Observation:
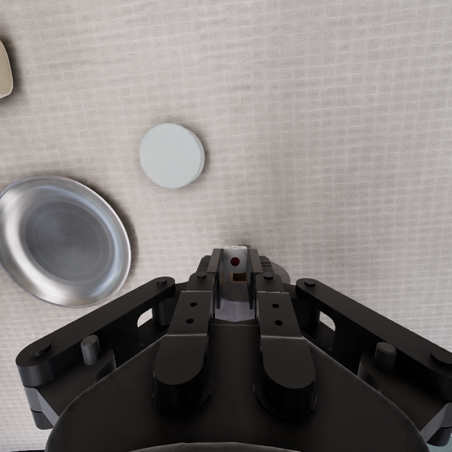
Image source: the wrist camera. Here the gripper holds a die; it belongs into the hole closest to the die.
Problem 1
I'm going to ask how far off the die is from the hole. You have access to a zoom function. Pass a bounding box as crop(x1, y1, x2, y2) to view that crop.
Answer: crop(180, 220, 280, 320)
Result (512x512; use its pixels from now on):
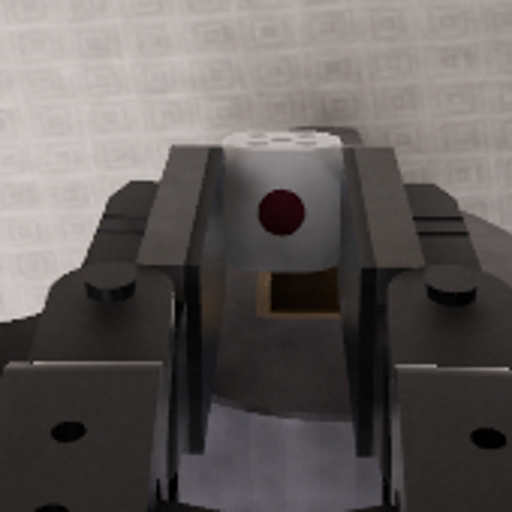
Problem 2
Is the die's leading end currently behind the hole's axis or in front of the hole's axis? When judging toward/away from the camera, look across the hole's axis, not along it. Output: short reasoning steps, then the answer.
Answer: Leading end at (282, 258), hole at (331, 281)
Gap along the axis ≈ 8.1 mm
Pushed straight in, it lands at (283, 310)
Its miss has a component of 29.5 px toward the viewer
Scale that way ≈ 3.53 px/mm
Offset = 29.5 / 3.53 = 8.4 mm
Answer: In front
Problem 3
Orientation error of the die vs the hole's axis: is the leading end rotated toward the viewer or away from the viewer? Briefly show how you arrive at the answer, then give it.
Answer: Leading end at (282, 258)
10 mm back along its center line: (282, 186)
If it were straight, that would be at (281, 191)
The difference has a component of 6.4 px away from the viewer
At about 3.07 px/mm, that's 6.4 / 3.07 = 2.1 mm
Its tail end leans asin(2.1 / 10) = 12° that way, so its leading end points toward the viewer
Answer: Toward
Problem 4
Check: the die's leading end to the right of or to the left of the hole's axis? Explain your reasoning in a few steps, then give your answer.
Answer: Leading end at (282, 258), hole at (331, 281)
Gap along the axis ≈ 8.1 mm
Pushed straight in, it lands at (283, 310)
Its miss has a component of 48.3 px to the left
Scale that way ≈ 7.04 px/mm
Offset = 48.3 / 7.04 = 6.9 mm
Answer: Left
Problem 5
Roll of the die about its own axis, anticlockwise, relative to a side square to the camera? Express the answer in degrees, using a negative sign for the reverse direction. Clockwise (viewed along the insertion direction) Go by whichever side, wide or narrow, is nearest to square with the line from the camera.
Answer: -1
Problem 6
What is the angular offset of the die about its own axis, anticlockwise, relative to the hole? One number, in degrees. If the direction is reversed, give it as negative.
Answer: 0
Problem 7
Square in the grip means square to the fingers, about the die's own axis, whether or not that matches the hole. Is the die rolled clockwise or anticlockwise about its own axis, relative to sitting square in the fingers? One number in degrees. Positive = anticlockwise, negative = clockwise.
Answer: 0
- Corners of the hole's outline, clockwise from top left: (268, 252), (391, 252), (401, 314), (265, 313)
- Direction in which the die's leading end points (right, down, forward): [0.01, 1.00, 0.08]
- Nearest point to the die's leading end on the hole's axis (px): (331, 230)
